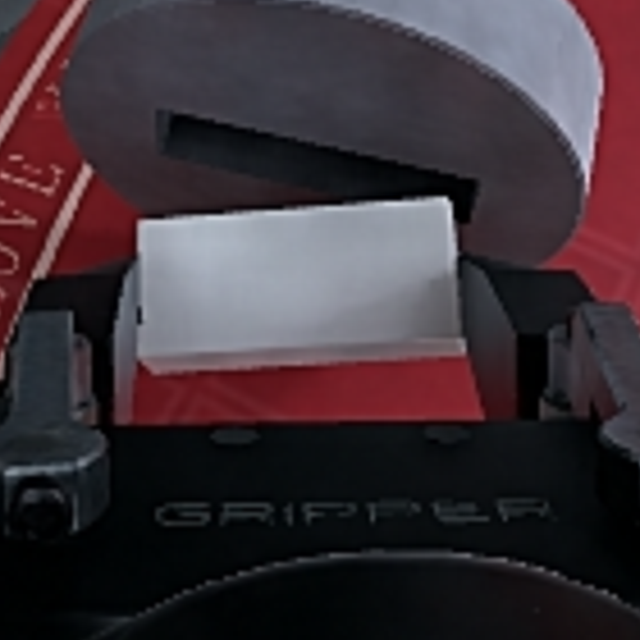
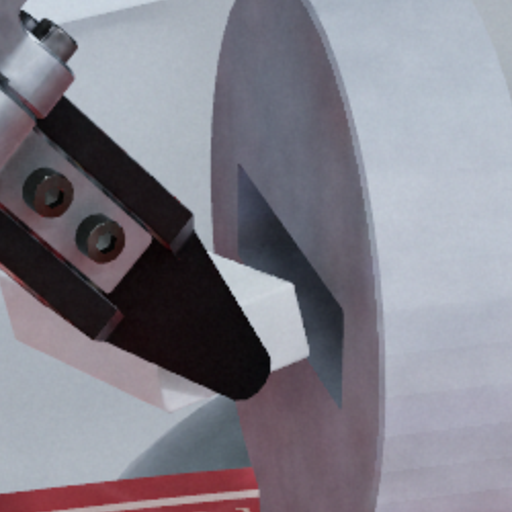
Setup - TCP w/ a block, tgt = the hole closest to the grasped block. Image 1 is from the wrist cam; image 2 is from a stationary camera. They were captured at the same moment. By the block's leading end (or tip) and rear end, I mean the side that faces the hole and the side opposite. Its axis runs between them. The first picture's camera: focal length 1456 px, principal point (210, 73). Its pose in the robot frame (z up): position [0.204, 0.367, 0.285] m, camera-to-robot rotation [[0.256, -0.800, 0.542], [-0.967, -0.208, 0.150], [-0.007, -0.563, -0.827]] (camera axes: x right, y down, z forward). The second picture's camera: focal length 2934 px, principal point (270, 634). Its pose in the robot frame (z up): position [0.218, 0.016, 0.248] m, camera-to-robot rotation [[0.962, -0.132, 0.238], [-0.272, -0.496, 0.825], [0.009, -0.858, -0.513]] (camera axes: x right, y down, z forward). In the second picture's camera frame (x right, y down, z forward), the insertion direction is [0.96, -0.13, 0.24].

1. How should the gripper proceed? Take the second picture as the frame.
Tilt the block's rear end 15° up in the image and 10° farther from the camera, pivoting on its leading end. Twist it 10° clockwise, as seen from its rear end. Then guide it straight in.
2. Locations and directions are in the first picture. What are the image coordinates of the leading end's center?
(295, 219)
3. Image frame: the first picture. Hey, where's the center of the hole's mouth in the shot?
(313, 167)
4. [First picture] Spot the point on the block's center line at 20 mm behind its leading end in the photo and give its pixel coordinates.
(299, 341)
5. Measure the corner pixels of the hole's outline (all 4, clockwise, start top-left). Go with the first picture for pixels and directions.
(154, 107), (482, 181), (468, 226), (157, 154)
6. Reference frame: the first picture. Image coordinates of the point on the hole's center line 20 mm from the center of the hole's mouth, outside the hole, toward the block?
(285, 273)
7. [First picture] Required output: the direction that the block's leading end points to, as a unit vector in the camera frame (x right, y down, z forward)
[-0.01, -0.91, 0.42]
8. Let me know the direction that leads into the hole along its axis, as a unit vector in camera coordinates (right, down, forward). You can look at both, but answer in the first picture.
[0.26, -0.80, 0.54]
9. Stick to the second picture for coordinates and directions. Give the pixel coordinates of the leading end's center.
(217, 285)
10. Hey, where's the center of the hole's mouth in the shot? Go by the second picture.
(287, 281)
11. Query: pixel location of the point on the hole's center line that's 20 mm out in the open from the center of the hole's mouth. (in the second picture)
(150, 295)
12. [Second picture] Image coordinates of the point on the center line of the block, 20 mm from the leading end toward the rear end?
(94, 335)
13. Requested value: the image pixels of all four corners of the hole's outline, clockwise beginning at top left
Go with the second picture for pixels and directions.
(238, 161), (344, 311), (341, 411), (237, 254)
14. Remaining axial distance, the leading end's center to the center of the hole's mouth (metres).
0.0102 m
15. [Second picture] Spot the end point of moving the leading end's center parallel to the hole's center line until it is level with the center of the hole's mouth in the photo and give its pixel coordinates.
(286, 278)
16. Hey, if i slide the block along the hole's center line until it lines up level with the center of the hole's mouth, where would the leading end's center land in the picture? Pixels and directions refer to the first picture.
(309, 166)
